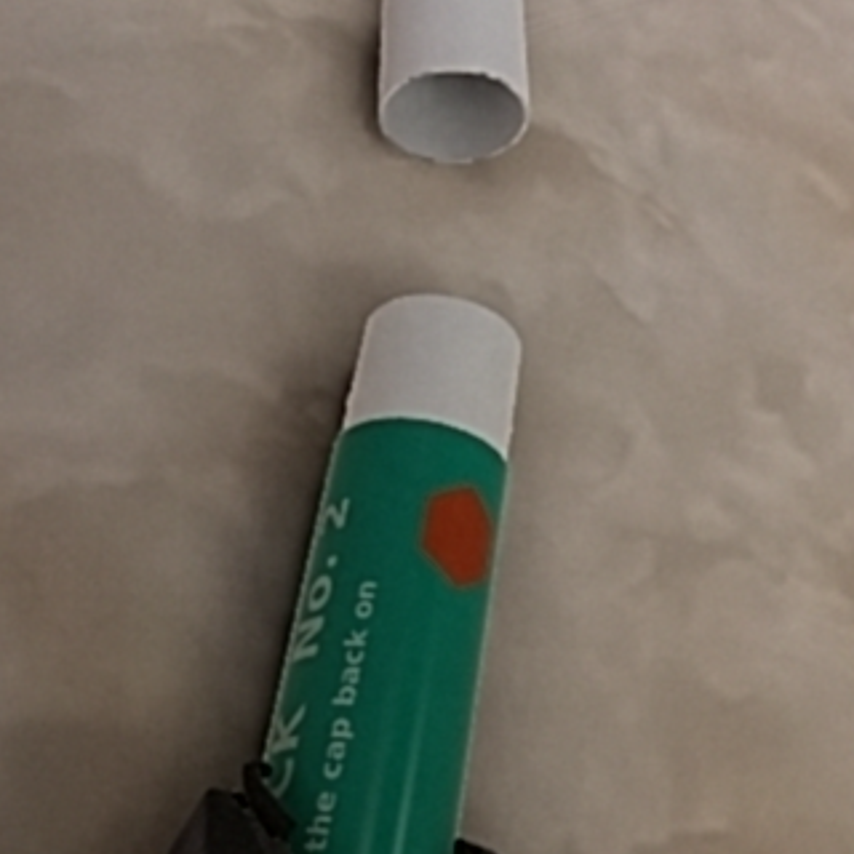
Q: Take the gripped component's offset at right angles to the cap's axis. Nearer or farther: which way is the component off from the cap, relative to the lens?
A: Nearer

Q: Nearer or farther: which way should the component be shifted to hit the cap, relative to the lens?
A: Farther

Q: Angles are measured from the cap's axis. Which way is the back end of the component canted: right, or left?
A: It's canted left.

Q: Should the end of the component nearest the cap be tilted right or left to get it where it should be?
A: left

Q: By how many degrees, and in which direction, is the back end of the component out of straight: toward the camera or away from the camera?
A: 2°, toward the camera

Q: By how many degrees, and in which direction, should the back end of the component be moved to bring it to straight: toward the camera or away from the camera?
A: 2°, away from the camera

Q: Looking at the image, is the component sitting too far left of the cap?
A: Yes

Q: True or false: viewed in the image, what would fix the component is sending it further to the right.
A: True

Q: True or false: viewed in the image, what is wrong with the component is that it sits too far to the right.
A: False
